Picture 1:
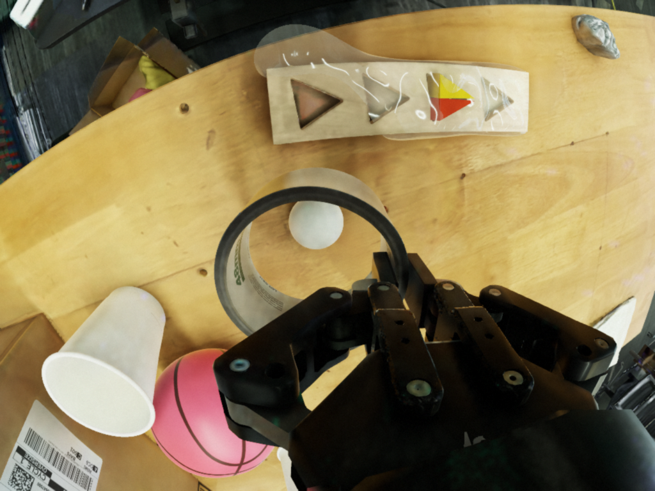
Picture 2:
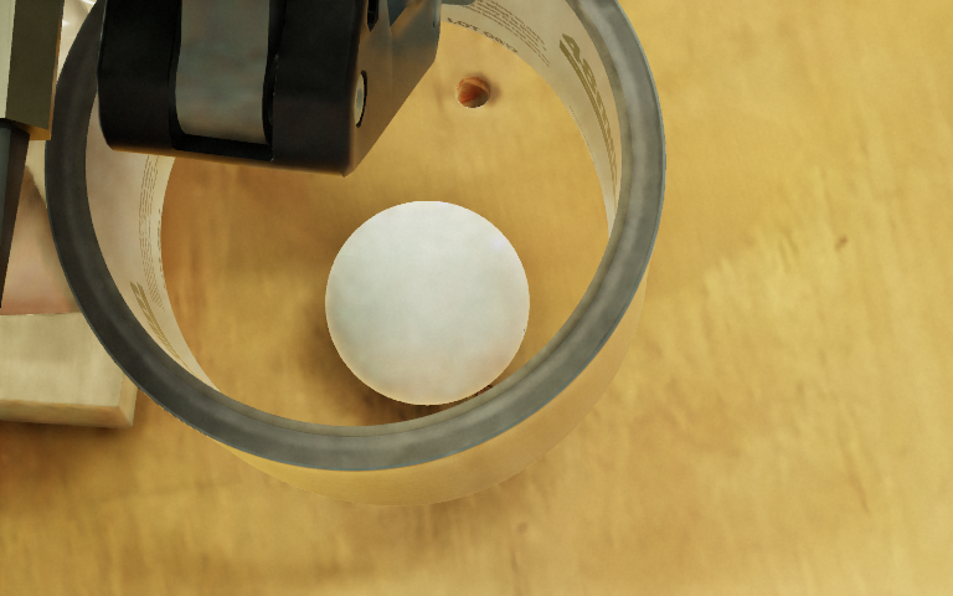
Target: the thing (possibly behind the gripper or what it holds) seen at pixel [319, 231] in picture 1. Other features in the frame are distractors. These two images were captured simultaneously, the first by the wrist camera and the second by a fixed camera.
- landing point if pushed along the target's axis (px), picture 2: x=388, y=301
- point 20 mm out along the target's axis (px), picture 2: x=423, y=220
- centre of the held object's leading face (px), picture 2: x=381, y=237
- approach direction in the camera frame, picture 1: [-0.16, -0.41, 0.90]
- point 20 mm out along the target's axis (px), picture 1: x=324, y=244
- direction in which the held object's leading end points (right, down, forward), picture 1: [0.02, -0.38, 0.92]

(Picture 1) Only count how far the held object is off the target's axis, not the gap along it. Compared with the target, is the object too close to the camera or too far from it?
Too close

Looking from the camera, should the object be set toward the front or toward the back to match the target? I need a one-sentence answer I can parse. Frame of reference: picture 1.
It should be set toward the back.
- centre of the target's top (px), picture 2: x=425, y=264
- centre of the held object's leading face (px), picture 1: x=313, y=242

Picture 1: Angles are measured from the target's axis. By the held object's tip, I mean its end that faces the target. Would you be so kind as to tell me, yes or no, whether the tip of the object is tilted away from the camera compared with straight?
Yes

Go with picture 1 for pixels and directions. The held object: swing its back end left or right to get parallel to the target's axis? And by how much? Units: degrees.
9 degrees right
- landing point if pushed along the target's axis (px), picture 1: x=307, y=224
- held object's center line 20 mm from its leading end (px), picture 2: x=367, y=208
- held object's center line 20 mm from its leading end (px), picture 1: x=310, y=256
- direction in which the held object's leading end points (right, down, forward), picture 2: [0.06, 0.20, 0.98]

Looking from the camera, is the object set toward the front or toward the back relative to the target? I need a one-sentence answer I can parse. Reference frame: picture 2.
It is set toward the front.

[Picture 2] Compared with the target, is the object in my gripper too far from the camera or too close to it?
It's too close to the camera.
